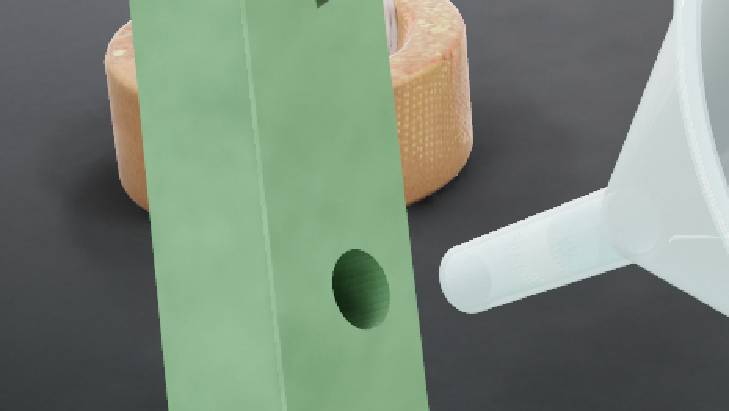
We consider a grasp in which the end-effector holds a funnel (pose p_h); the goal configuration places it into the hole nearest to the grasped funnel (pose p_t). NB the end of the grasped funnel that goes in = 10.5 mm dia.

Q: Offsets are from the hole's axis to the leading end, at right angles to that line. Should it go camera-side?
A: No.

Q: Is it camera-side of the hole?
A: Yes.

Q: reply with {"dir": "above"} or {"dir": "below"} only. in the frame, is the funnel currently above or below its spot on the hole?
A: {"dir": "below"}

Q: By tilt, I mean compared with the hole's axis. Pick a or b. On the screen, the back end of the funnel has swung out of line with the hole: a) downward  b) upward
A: b

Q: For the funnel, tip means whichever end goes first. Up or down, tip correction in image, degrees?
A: Up 3°

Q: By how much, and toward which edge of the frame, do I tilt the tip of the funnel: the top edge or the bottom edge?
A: 3° toward the top edge

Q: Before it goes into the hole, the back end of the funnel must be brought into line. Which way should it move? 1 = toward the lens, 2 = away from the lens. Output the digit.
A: 2

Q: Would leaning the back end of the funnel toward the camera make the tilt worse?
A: Yes

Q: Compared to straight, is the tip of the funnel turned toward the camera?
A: No
